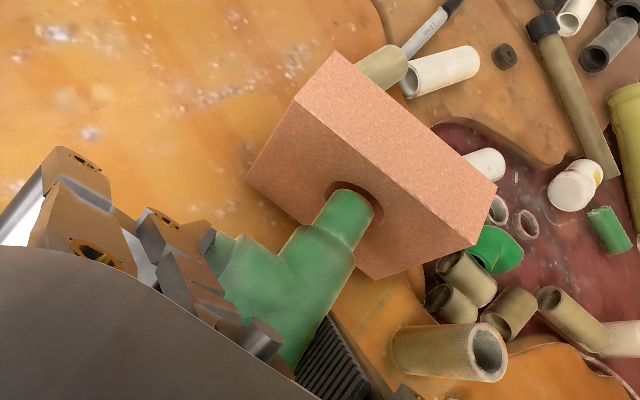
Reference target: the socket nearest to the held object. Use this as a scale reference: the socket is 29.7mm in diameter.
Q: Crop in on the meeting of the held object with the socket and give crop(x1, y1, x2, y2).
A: crop(240, 130, 480, 370)
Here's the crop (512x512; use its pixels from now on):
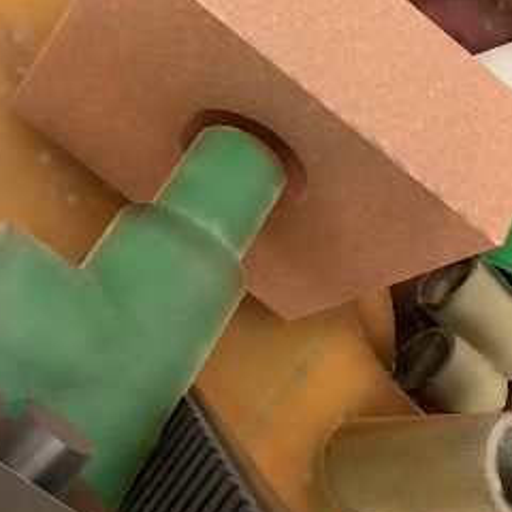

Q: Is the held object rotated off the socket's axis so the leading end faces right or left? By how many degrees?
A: right, 1°

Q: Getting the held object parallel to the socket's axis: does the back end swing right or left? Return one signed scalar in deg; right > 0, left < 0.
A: 1

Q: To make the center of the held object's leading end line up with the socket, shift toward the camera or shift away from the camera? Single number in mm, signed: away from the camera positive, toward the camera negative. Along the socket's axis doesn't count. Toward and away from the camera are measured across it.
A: 5.2

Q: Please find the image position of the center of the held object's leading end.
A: (241, 160)

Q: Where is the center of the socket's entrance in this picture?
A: (242, 161)

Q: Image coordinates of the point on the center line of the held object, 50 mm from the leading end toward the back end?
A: (109, 368)

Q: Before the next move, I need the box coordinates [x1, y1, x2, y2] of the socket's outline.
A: [178, 108, 308, 209]

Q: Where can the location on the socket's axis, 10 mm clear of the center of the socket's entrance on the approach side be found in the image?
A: (220, 197)

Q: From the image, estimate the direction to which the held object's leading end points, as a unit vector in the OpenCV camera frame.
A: [0.49, -0.70, 0.51]

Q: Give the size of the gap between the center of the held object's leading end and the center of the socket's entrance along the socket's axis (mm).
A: 3.1 mm

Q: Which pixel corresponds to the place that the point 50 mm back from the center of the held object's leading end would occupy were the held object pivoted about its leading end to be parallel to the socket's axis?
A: (112, 370)

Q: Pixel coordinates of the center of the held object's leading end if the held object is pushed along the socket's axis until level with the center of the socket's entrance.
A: (248, 148)
